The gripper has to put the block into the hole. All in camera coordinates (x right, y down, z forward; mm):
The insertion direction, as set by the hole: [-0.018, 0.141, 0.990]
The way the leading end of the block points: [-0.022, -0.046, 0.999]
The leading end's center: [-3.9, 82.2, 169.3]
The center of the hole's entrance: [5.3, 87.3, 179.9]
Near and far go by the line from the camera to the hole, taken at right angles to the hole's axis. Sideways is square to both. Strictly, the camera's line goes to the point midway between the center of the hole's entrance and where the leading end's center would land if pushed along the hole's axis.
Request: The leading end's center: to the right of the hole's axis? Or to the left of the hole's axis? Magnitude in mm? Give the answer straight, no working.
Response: left, 9 mm
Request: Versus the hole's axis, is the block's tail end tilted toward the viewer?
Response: no
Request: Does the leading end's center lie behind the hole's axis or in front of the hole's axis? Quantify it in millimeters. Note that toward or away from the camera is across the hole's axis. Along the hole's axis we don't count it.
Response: in front, 4 mm
